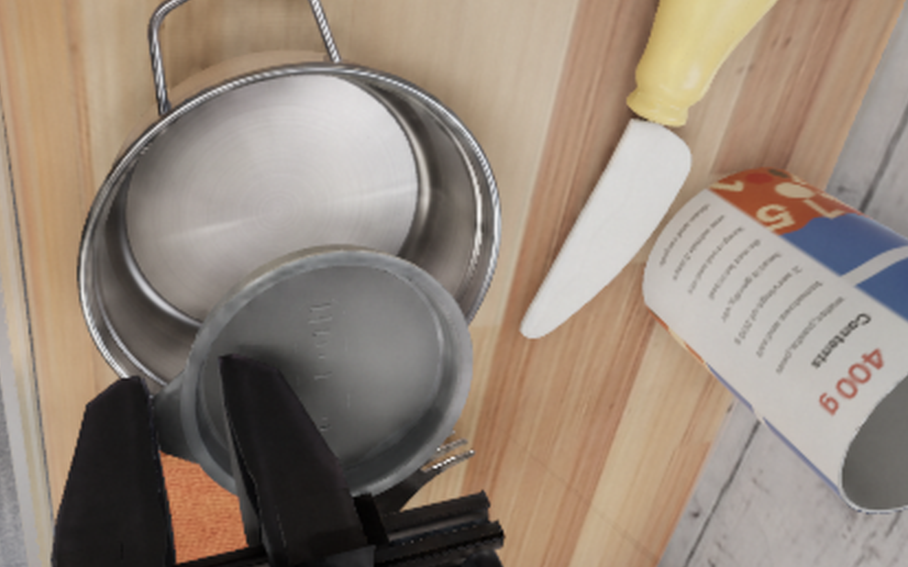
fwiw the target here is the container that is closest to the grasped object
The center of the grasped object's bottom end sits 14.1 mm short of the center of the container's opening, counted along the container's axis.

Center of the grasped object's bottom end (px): (324, 369)
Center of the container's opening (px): (304, 273)
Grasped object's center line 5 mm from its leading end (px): (329, 382)
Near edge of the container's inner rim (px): (232, 90)
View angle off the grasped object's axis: 35°
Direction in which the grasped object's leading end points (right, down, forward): [-0.26, -0.36, 0.90]
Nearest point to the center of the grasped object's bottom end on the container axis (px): (320, 309)
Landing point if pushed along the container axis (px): (309, 331)
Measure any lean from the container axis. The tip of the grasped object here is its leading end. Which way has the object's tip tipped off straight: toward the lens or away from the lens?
Away from the lens, by 7°.
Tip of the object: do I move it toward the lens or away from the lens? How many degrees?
Toward the lens, 7°
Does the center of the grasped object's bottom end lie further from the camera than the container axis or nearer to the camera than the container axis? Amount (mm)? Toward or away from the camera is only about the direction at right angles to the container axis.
16.1 mm further
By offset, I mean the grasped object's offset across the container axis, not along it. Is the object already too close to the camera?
No
